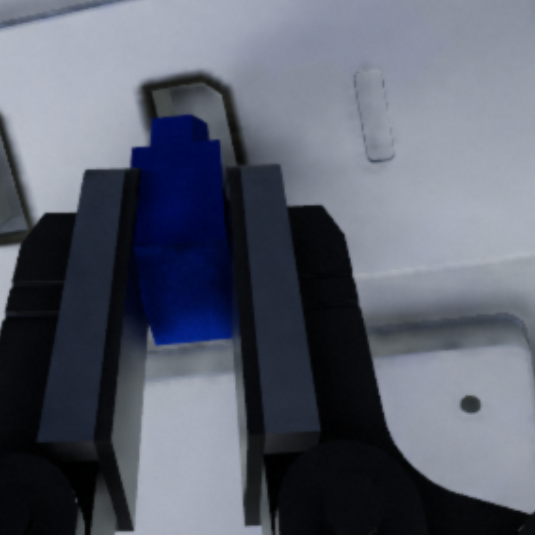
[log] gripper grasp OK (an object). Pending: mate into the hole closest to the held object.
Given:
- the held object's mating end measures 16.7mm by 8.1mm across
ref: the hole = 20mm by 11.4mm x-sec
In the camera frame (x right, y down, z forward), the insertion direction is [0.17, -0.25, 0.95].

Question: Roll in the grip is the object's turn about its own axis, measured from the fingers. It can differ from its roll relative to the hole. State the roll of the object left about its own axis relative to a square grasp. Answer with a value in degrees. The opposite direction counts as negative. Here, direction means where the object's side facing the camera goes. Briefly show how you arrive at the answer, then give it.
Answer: Across its leading end, its midline runs from (160, 159) to (212, 153)
Square in the fingers, that would run from (160, 157) to (212, 155)
So it's rolled about 6° left
Answer: +6
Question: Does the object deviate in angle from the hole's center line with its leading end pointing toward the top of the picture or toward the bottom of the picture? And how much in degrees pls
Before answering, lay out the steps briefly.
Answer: Leading end at (186, 156)
20 mm back along its center line: (188, 260)
If it were straight, that would be at (149, 197)
The difference has a component of 69.2 px toward the bottom of the picture
At about 7.34 px/mm, that's 69.2 / 7.34 = 9.4 mm
Its tail end leans asin(9.4 / 20) = 28° that way, so its leading end points toward the top of the picture
Answer: 28° up
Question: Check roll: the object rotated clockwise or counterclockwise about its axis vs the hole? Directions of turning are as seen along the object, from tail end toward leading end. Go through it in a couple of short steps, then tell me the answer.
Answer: Across its leading end, its midline runs from (160, 159) to (212, 153)
Matched to the hole, that would run from (161, 162) to (212, 151)
So it's rolled about 8° clockwise
Answer: clockwise
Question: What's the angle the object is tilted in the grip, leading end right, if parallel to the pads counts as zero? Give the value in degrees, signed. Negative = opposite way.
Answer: -1
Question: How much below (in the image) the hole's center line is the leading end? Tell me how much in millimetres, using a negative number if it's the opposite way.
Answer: 0.0
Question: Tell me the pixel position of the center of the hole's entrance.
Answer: (196, 146)
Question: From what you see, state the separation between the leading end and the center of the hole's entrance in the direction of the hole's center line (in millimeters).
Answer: 6.8
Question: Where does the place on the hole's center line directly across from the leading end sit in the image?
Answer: (187, 156)
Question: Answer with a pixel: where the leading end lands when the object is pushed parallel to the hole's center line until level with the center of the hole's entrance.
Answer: (196, 146)
